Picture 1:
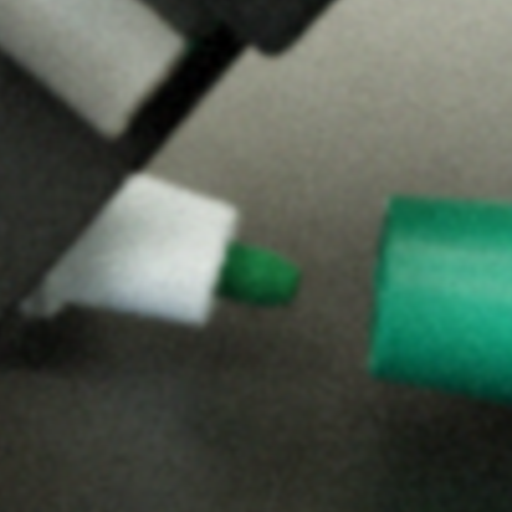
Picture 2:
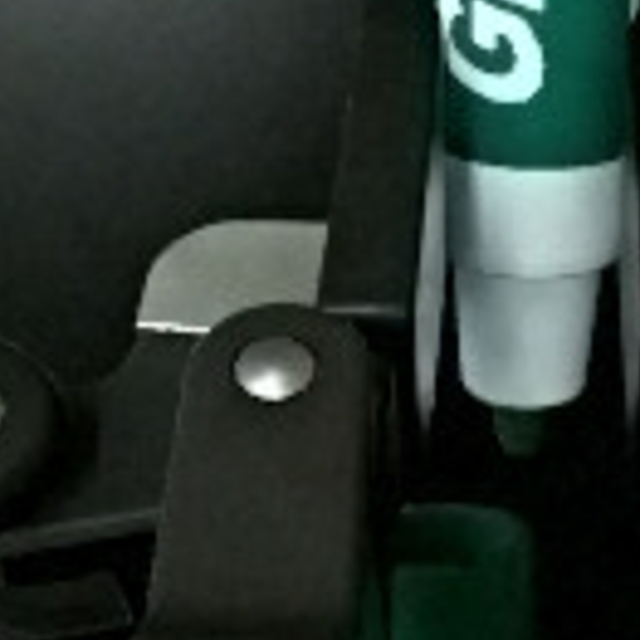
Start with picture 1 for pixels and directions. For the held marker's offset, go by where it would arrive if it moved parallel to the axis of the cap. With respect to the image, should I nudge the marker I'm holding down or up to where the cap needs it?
up
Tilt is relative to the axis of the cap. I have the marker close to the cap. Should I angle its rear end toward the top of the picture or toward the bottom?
Bottom
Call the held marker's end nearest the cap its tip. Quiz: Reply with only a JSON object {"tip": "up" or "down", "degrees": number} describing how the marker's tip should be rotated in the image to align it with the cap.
{"tip": "up", "degrees": 9}
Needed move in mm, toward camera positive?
8 mm
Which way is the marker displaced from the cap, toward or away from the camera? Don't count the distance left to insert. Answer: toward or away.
away
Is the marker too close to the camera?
No.
